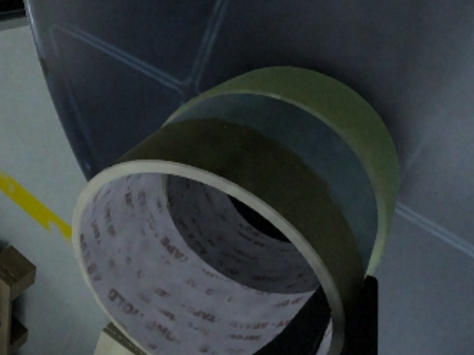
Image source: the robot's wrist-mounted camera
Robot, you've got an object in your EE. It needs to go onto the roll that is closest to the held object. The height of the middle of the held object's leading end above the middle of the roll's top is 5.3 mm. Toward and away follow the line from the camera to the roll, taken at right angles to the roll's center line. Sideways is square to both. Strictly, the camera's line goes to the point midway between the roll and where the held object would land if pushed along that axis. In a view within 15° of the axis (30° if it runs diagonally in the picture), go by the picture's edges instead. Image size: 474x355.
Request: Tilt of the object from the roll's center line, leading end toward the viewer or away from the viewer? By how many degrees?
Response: 5° toward
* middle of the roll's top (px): (254, 218)
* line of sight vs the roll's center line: 36°

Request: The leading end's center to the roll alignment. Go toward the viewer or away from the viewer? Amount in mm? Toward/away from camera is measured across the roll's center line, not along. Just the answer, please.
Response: 8.0 mm away

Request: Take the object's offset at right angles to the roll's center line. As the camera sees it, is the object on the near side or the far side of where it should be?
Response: the near side
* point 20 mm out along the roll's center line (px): (232, 245)
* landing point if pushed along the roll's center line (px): (262, 202)
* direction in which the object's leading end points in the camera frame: [0.38, -0.45, 0.81]
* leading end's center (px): (257, 208)
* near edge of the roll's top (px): (332, 120)
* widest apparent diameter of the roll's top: 257 px
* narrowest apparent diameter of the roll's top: 213 px
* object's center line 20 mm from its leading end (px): (234, 241)
